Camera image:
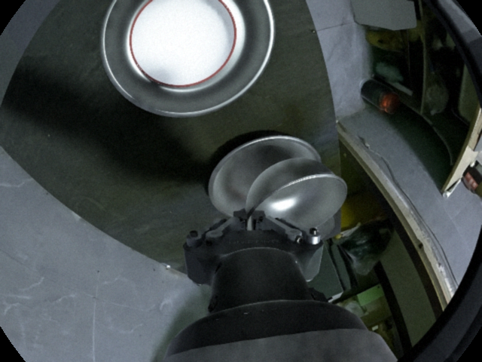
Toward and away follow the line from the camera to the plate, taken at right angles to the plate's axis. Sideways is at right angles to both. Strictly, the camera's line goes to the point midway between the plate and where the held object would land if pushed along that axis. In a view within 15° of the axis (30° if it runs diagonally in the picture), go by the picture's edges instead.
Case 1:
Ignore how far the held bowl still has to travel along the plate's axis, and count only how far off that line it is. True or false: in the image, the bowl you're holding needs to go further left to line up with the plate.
True

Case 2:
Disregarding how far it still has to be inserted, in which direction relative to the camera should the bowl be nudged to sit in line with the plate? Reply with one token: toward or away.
away

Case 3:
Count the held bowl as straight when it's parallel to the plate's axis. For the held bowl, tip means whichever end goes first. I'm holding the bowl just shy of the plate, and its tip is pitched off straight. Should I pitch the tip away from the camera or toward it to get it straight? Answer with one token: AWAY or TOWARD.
AWAY

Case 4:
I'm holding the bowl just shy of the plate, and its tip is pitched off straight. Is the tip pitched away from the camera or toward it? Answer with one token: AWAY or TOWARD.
TOWARD

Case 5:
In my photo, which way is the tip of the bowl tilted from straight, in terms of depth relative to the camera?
Toward the camera
